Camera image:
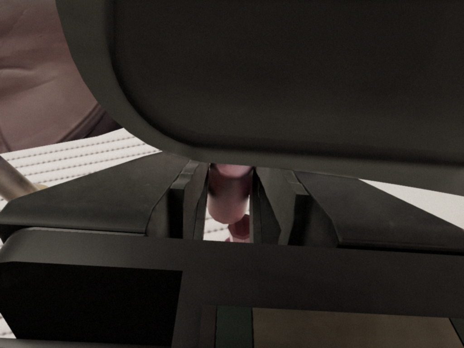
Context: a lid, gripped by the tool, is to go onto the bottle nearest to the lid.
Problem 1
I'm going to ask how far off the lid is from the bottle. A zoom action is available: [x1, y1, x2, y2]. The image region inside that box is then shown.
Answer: [180, 140, 290, 250]
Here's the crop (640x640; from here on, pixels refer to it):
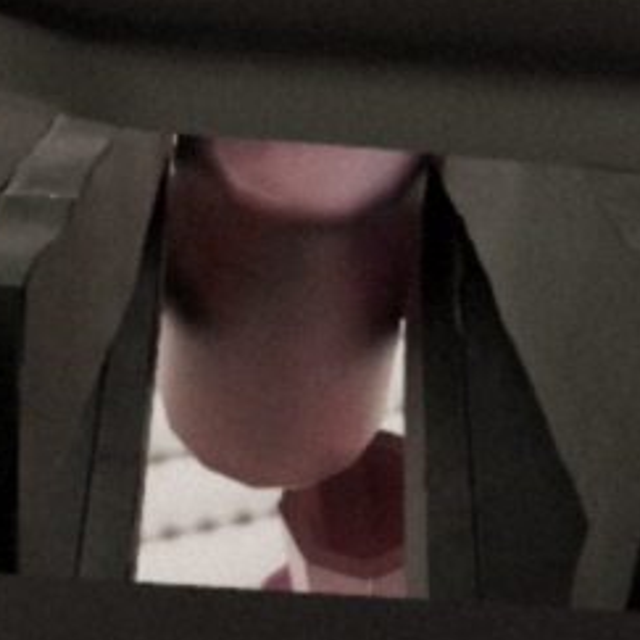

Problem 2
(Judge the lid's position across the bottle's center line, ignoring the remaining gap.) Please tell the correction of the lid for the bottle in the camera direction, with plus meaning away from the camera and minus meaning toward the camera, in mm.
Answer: -5 mm

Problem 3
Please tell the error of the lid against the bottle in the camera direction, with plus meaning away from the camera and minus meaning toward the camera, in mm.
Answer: +5 mm

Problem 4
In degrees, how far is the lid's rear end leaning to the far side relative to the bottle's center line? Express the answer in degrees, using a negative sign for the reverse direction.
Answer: -2

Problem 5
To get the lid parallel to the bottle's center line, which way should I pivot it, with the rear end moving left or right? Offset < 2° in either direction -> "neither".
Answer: left

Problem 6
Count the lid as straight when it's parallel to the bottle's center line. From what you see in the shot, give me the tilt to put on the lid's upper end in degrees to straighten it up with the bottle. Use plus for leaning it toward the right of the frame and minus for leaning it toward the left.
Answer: -8°

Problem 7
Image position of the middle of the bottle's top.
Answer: x=363, y=500

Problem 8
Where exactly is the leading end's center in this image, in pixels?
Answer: x=272, y=385

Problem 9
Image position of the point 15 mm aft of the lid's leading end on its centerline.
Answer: x=286, y=275

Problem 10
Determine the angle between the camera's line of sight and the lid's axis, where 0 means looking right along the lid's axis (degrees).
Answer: 27

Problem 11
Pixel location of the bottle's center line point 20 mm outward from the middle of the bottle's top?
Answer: x=348, y=364

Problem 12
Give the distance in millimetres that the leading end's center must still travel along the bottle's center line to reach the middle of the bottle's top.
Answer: 10 mm

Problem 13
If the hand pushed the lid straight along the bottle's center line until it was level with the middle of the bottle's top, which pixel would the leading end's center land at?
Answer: x=284, y=449

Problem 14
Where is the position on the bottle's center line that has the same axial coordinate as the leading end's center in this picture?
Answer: x=356, y=438

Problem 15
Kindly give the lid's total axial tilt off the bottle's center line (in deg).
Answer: 9
